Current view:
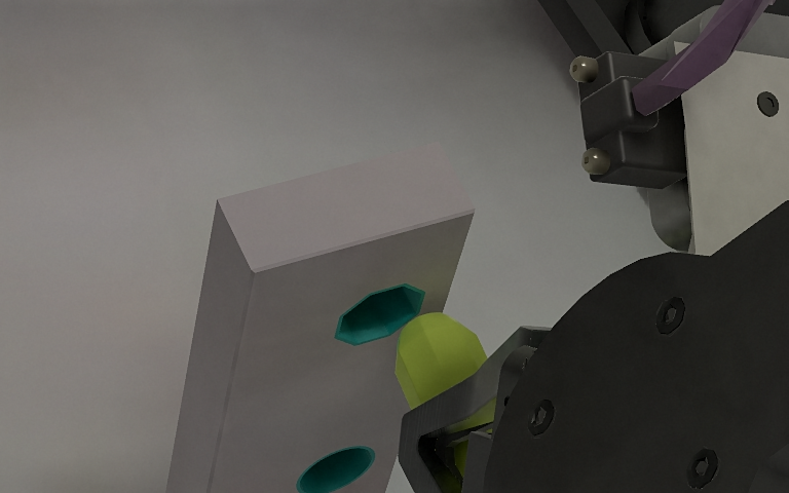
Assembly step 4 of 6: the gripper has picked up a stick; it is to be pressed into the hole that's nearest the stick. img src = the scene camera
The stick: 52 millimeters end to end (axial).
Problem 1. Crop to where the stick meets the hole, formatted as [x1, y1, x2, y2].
[270, 213, 550, 493]
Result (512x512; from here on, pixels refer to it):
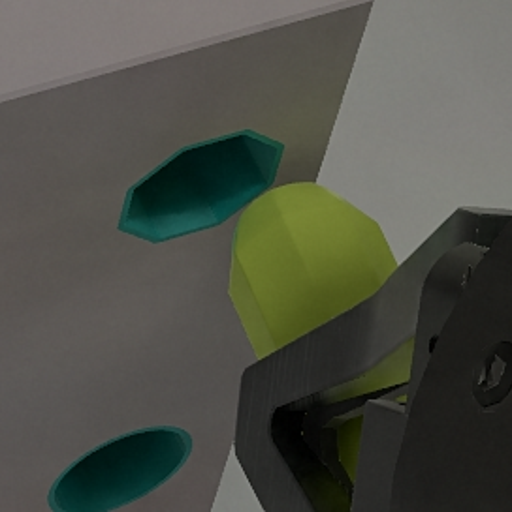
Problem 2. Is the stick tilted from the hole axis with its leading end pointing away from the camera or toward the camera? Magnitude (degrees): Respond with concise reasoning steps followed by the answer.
If it were straight, the stick would be seen about 63° from end-on
It's seen about 53° from end-on
Its tail end leans 63 - 53 = 10° toward the camera, so its leading end points away from the camera
=> away, 10°
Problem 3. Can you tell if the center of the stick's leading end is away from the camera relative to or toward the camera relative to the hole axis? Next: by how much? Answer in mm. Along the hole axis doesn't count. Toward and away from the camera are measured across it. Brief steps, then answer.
Leading end at (284, 217), hole at (201, 187)
Gap along the axis ≈ 4.9 mm
Pushed straight in, it lands at (268, 185)
Its miss has a component of 29.6 px away from the camera
Scale that way ≈ 3.73 px/mm
Offset = 29.6 / 3.73 = 7.9 mm
=> away, 7.9 mm
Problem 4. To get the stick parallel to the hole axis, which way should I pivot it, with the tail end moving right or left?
right
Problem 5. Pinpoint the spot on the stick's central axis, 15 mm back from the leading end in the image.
(325, 307)
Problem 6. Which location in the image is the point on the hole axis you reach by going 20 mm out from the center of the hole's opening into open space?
(268, 319)
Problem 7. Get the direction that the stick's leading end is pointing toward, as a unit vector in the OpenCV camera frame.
[-0.32, -0.70, 0.64]
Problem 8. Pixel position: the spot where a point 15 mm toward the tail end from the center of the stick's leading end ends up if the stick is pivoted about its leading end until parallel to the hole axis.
(336, 315)
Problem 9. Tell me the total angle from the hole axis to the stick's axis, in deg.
11°
